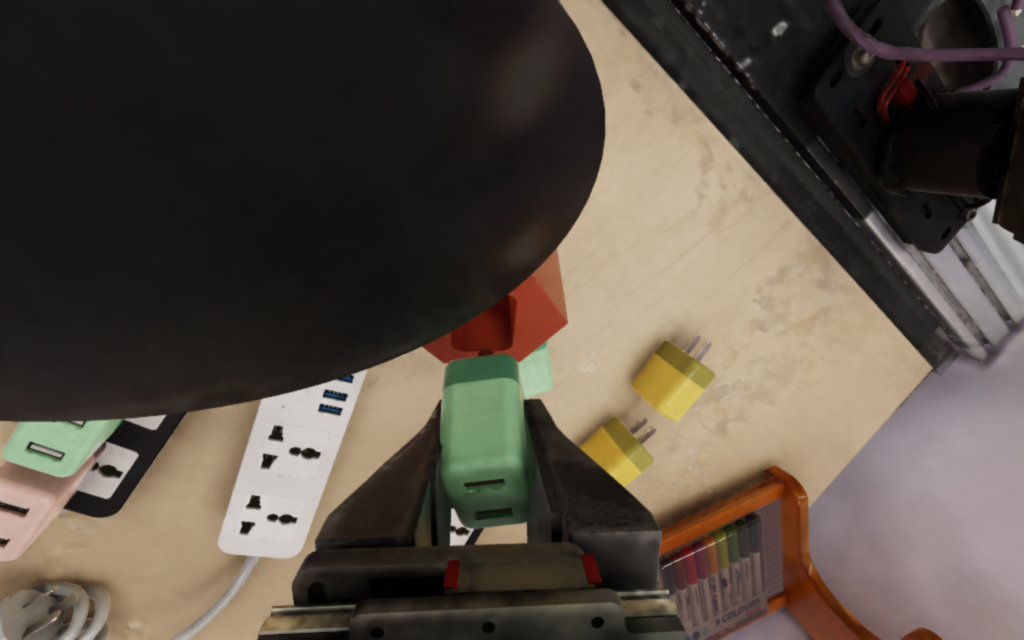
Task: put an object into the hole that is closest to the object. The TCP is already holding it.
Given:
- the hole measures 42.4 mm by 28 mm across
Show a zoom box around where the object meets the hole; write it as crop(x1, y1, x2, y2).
crop(330, 220, 680, 570)
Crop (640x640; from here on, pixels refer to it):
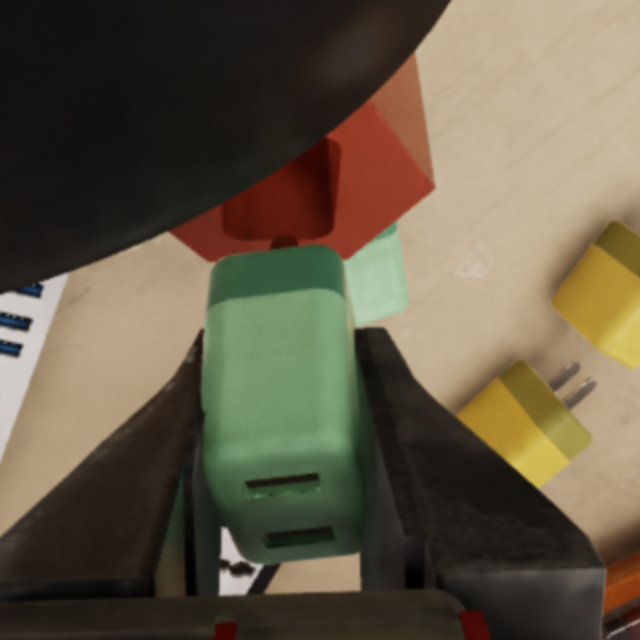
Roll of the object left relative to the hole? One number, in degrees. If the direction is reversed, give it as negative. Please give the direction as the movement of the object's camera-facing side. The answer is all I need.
11
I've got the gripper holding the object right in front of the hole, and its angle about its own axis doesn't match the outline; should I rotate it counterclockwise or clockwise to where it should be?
Rotate it 11° clockwise.
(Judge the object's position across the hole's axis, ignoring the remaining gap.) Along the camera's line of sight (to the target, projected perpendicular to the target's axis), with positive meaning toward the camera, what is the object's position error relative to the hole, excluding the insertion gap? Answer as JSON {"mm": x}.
{"mm": -4}
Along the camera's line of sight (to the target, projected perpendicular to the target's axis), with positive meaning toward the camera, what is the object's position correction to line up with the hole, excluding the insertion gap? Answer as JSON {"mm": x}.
{"mm": 4}
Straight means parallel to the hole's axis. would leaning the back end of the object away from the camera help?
yes
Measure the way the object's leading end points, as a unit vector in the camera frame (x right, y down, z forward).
[-0.04, -0.65, 0.76]
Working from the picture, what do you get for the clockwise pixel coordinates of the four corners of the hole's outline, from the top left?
(213, 136), (343, 135), (332, 239), (223, 240)
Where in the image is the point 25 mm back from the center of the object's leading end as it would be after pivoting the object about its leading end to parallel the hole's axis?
(291, 359)
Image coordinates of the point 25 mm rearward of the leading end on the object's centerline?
(289, 344)
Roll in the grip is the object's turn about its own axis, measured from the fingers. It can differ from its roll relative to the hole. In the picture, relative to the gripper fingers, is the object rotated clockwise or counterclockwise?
It's rotated counterclockwise.
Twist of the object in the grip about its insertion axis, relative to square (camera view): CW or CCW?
CCW
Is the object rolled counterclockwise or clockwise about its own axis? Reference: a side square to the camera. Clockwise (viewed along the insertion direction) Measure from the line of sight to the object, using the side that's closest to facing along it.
Counterclockwise
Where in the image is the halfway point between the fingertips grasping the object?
(294, 391)
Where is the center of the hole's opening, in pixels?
(278, 192)
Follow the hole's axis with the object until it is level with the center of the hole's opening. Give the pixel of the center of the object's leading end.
(287, 201)
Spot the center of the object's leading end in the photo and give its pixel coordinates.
(289, 256)
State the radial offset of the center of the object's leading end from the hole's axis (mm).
4
